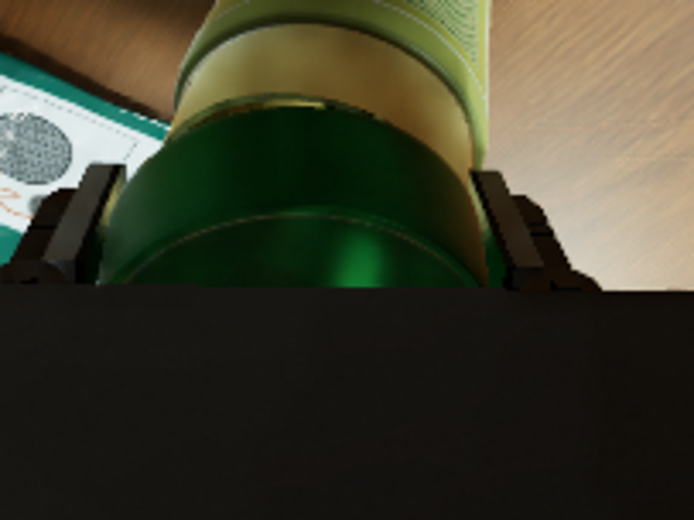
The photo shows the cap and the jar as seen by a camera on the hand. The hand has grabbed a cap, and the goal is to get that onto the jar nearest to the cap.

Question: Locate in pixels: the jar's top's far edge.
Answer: (280, 314)
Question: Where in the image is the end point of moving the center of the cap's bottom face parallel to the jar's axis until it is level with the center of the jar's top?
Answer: (305, 215)
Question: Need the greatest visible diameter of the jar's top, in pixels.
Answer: 322
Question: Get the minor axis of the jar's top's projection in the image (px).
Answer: 220
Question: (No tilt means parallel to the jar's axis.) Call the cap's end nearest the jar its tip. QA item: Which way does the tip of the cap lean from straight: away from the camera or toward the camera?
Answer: The tip leans 5.6° away from the camera.
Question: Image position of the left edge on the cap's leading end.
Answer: (106, 231)
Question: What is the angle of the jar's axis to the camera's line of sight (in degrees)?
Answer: 48.8
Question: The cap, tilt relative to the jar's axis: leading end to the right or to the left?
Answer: left
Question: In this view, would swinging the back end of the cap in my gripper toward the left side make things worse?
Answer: No
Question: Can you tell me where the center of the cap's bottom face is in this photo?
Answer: (295, 253)
